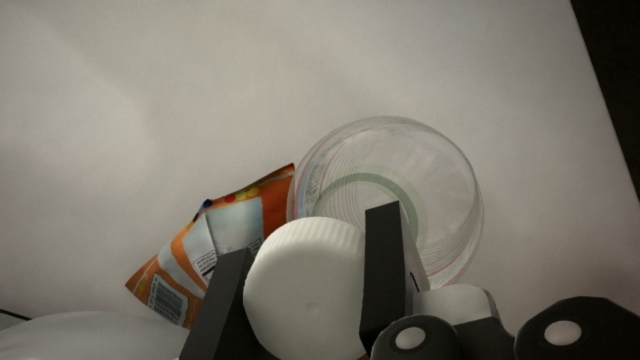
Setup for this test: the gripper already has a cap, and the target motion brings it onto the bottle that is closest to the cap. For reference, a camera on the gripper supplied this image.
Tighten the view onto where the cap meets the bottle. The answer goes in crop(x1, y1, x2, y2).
crop(170, 50, 480, 360)
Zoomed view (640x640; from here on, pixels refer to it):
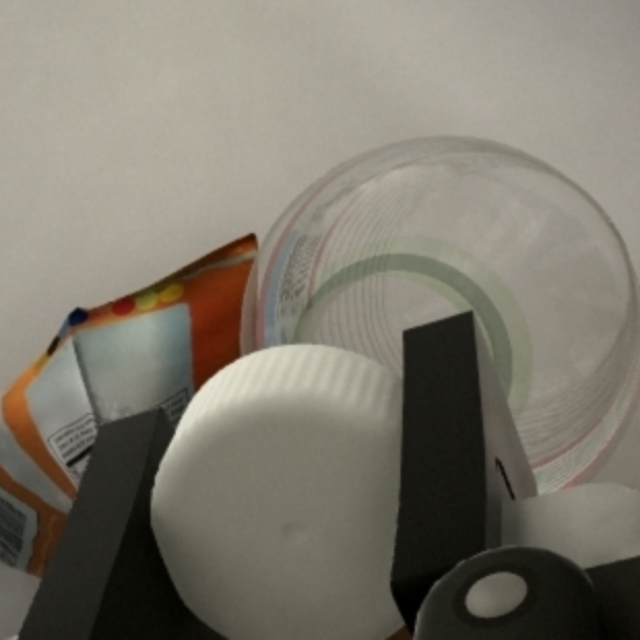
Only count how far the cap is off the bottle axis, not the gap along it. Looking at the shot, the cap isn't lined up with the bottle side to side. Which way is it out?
Left
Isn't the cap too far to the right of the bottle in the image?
No
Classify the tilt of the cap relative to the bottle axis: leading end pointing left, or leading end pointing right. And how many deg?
left, 5°
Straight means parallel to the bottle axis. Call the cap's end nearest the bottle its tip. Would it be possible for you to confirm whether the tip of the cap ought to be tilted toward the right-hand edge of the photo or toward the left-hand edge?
It ought to be tilted toward the right-hand edge.
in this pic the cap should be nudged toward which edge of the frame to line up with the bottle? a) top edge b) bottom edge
a
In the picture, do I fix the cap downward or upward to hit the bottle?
Fix it upward in the picture.
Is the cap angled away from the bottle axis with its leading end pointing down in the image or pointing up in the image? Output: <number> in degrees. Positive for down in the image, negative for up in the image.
-15
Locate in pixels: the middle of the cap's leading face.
x=310, y=477
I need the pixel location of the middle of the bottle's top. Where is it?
x=398, y=366
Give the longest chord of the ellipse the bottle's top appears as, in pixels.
227 px
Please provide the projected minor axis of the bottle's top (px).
216 px
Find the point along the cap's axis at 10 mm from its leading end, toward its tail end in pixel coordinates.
x=296, y=527
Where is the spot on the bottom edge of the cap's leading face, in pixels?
x=315, y=602
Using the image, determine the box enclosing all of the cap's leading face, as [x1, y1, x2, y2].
[172, 344, 453, 601]
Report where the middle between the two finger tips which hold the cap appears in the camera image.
x=322, y=455
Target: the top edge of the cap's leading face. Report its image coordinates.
x=305, y=344
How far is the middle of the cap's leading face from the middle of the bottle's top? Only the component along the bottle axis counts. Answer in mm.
Hard to tell from nearly end-on: probably 25 to 42 mm. A side view would settle it.
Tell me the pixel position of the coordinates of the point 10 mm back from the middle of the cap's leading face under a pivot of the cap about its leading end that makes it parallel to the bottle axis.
x=285, y=499
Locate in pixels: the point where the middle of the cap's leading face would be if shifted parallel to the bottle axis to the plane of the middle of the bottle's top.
x=379, y=418
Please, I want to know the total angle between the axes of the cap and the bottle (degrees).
16°
